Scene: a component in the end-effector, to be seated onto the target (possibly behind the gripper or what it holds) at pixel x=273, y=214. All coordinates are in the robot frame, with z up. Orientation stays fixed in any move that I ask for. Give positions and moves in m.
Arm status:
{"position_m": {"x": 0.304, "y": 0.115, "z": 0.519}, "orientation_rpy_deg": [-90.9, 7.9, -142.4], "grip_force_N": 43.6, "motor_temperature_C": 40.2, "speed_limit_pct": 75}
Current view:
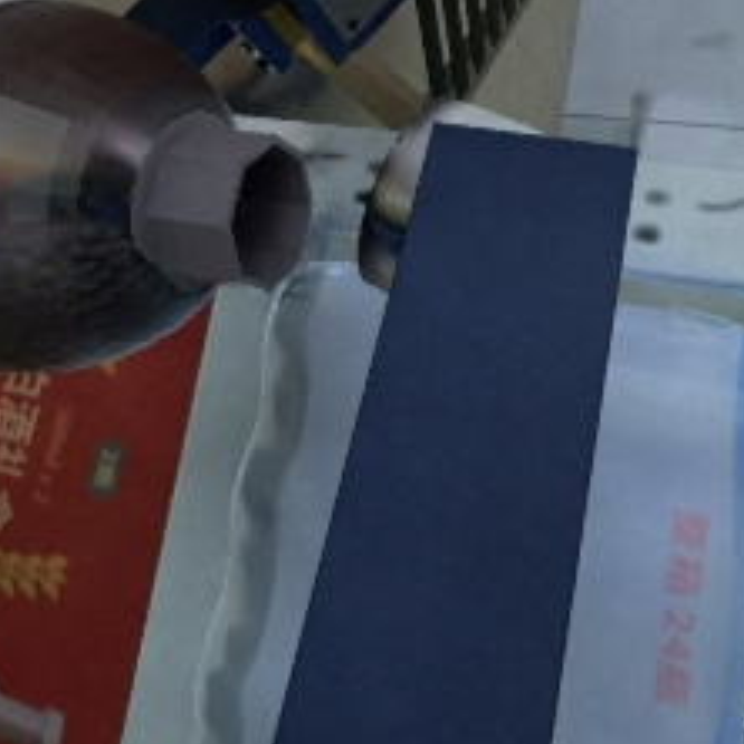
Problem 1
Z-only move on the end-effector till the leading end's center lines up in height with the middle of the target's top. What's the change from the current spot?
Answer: {"x": 0.000, "y": 0.000, "z": -0.024}

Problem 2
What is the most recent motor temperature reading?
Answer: 40.2 C
